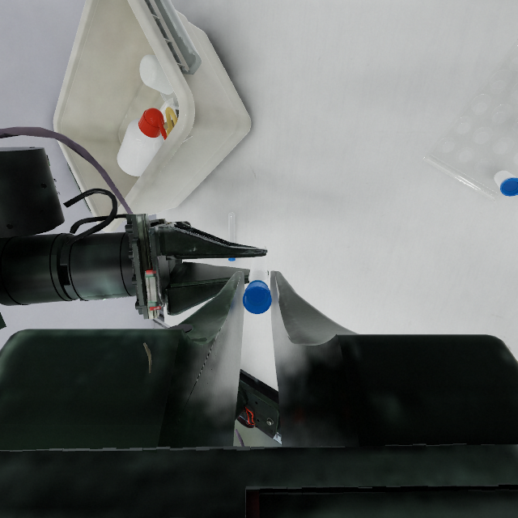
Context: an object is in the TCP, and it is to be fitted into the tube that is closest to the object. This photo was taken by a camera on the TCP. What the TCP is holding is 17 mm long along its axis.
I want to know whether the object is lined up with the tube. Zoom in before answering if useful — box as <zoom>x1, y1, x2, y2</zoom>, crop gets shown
<zoom>210, 220, 310, 320</zoom>
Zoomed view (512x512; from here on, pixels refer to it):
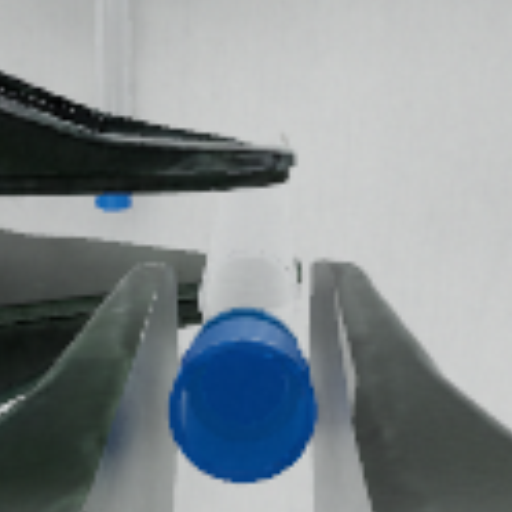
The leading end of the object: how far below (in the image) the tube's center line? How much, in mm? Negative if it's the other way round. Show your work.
Leading end at (245, 358), tube at (249, 299)
Gap along the axis ≈ 33.3 mm
Pushed straight in, it lands at (249, 279)
Its miss has a component of 19.6 px up in the image
Scale that way ≈ 8.1 px/mm
Offset = 19.6 / 8.1 = 2.4 mm
So: -2.4
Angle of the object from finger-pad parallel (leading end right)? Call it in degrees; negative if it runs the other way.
+1
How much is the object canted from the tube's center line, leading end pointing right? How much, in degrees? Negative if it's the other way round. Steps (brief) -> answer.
Leading end at (245, 358)
10 mm back along its center line: (243, 389)
If it were straight, that would be at (243, 389)
The difference has a component of 0.1 px left
At about 10.98 px/mm, that's 0.1 / 10.98 = 0.0 mm
Its tail end leans asin(0.0 / 10) = 0° that way
So: 0
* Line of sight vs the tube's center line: 14°
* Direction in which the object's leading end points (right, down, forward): [0.01, -0.17, 0.98]
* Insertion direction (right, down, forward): [0.01, -0.17, 0.98]
